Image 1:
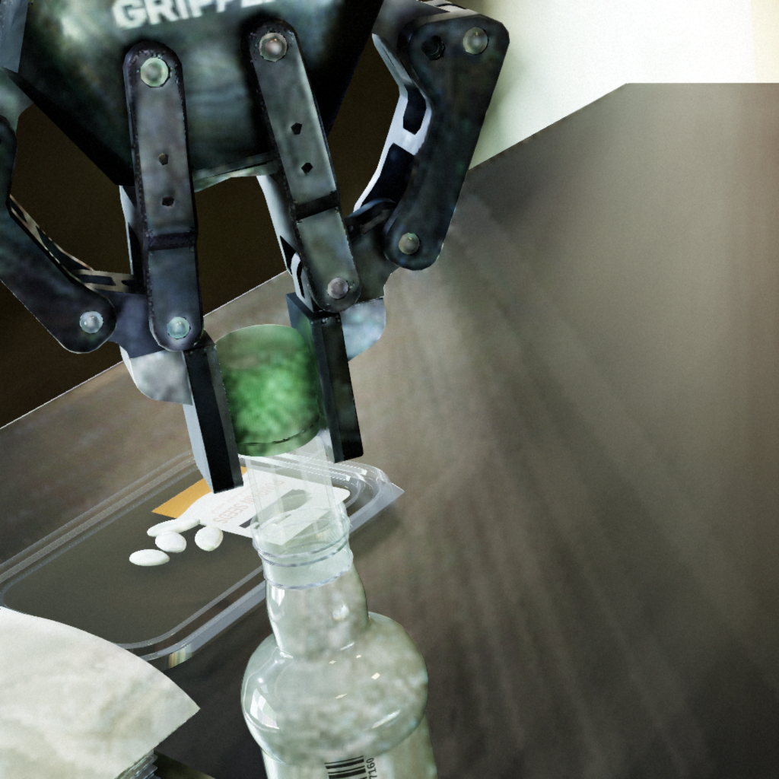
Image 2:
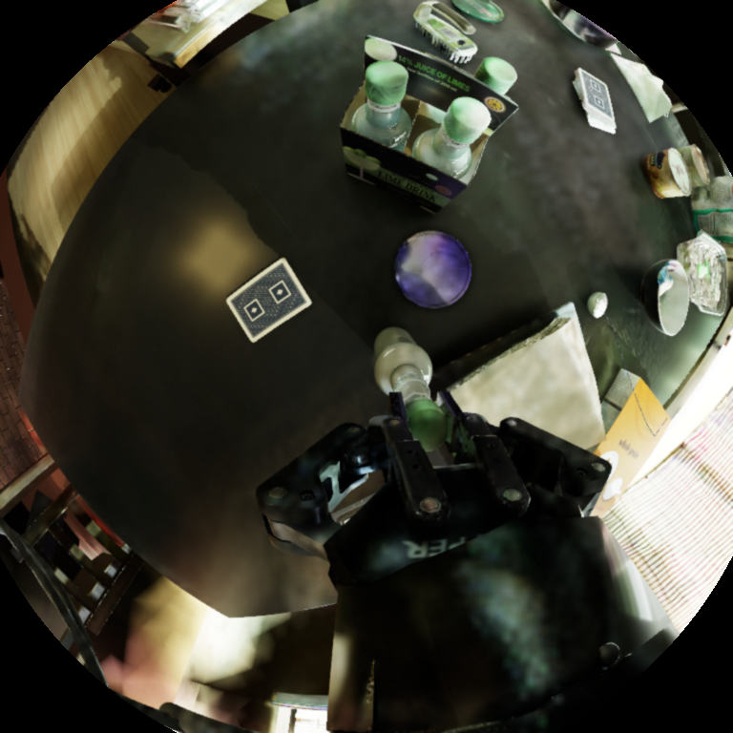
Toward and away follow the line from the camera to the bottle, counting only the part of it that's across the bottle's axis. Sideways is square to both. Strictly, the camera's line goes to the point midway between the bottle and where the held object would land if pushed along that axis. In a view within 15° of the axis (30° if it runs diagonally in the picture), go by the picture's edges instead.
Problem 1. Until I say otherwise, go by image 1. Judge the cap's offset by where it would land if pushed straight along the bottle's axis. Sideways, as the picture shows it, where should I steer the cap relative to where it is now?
Further right
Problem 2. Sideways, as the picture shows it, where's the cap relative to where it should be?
Too far left
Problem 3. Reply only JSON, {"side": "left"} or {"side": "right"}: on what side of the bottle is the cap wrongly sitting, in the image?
{"side": "left"}
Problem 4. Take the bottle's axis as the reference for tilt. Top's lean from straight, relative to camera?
8° toward the camera.
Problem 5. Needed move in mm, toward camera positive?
4.3 mm
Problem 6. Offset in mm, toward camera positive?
-4.3 mm
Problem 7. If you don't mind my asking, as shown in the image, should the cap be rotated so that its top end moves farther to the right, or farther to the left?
Its top end should move 2° farther to the left.
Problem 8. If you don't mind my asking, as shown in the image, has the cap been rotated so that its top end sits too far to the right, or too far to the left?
Its top end sits 2° too far to the right.
